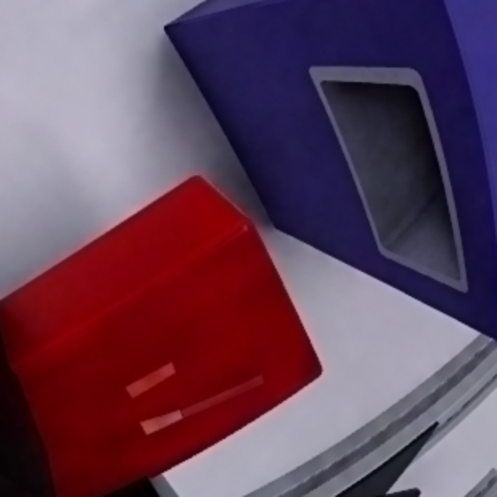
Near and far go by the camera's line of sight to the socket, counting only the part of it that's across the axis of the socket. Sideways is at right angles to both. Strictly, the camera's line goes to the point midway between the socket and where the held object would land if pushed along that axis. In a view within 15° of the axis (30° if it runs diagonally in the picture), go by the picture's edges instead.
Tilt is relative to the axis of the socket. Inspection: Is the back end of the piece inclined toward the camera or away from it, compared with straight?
The back end is inclined 5° away from the camera.
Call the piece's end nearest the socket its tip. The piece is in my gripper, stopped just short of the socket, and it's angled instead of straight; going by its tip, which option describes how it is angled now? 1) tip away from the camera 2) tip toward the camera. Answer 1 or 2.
2
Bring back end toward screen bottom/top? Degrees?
Toward screen bottom, 7°
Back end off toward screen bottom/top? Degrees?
Toward screen top, 7°
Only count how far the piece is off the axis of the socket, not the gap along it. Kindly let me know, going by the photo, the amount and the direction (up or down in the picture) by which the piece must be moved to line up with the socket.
Down, 2.9 mm
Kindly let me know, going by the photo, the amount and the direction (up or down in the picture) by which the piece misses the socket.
Up, 2.9 mm
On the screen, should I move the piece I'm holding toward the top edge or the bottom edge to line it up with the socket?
bottom
